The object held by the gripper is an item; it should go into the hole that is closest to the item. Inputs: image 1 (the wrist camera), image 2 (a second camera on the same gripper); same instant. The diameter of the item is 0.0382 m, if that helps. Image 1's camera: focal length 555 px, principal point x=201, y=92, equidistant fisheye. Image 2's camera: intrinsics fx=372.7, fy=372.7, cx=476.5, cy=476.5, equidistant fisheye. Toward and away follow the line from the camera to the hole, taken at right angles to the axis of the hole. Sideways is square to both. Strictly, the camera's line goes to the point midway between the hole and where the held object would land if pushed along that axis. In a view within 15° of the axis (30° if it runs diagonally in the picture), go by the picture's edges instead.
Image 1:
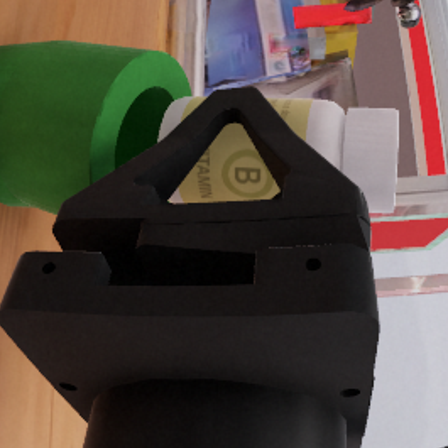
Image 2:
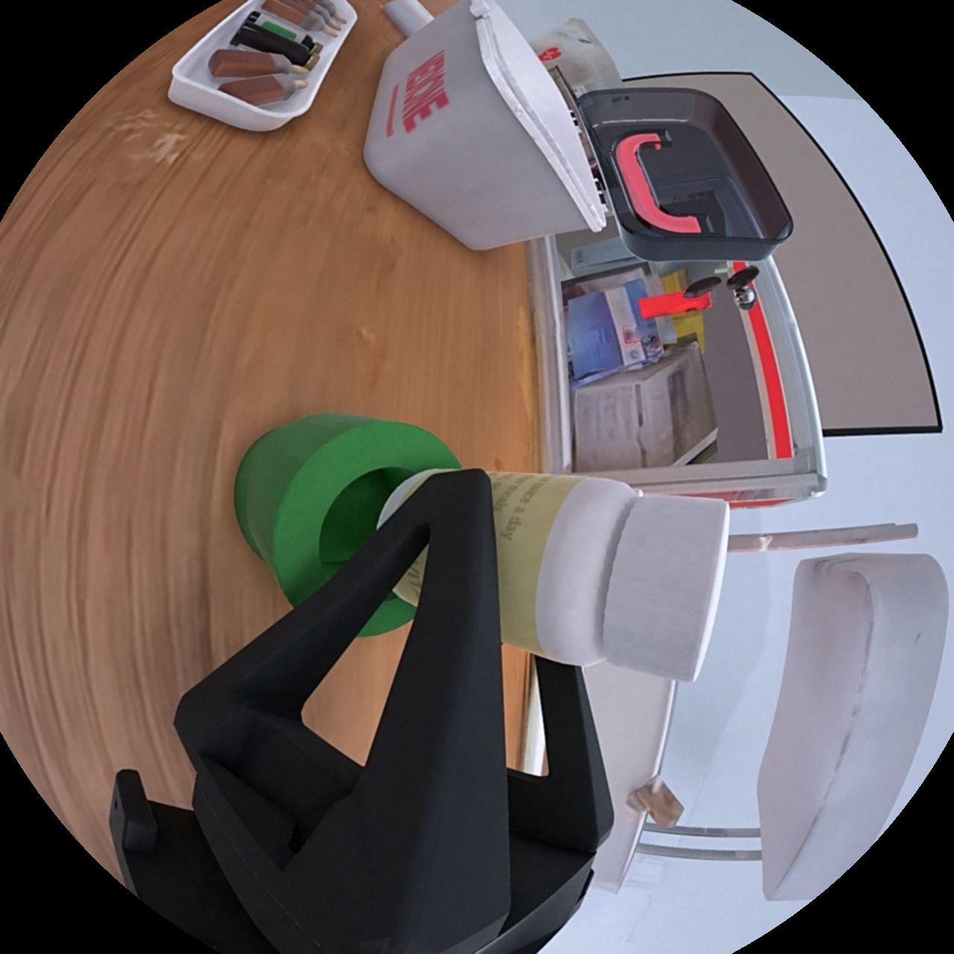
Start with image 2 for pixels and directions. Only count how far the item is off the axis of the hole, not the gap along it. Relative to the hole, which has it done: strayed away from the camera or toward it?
away
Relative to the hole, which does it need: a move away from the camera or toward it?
toward
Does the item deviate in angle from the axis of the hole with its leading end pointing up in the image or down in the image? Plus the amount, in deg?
Down, 10°
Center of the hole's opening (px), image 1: x=149, y=145
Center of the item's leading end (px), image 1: x=174, y=151
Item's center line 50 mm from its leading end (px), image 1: x=319, y=158
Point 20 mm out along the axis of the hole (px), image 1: x=202, y=157
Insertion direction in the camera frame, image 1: [-0.89, -0.14, 0.44]
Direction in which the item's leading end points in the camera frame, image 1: [-0.94, -0.02, 0.33]
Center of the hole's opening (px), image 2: x=386, y=539
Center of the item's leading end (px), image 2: x=426, y=536
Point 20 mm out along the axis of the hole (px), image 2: x=430, y=566
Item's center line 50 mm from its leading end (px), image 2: x=594, y=572
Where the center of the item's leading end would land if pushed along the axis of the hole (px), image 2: x=418, y=531
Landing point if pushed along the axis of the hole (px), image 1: x=164, y=148
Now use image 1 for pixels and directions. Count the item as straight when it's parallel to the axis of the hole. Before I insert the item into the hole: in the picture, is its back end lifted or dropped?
Lifted
